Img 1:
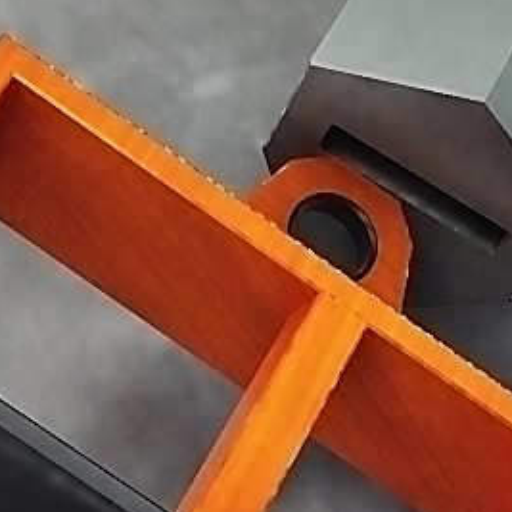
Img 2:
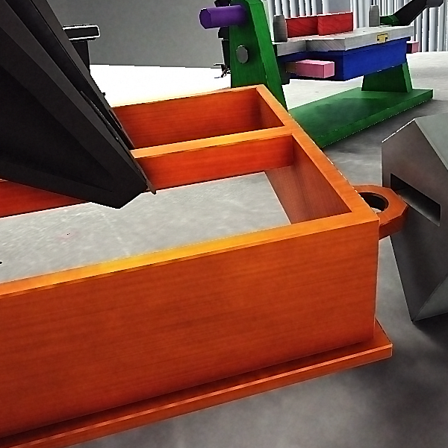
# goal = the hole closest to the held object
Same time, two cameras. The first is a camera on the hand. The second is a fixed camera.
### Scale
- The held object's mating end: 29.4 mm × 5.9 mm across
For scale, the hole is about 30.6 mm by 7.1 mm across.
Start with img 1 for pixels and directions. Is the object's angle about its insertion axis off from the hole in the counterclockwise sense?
No.
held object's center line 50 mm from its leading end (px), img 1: [200, 457]
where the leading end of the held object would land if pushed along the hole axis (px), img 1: [363, 179]
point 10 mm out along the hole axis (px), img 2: [384, 203]
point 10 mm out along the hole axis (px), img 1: [385, 241]
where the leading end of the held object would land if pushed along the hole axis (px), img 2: [402, 203]
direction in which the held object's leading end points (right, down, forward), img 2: [0.96, -0.18, 0.19]
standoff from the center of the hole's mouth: 1.1 mm
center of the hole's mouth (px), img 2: [412, 197]
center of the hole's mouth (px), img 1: [414, 189]
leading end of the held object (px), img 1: [360, 185]
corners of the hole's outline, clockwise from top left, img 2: [390, 172], [440, 205], [439, 227], [390, 191]
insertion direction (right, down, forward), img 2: [0.96, -0.18, 0.19]
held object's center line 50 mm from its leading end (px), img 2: [255, 232]
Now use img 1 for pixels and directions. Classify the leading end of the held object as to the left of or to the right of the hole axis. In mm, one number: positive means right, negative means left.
-7.2
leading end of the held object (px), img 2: [399, 203]
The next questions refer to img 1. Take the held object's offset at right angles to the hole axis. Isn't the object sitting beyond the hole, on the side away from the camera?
Yes
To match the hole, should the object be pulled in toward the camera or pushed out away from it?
Pulled in
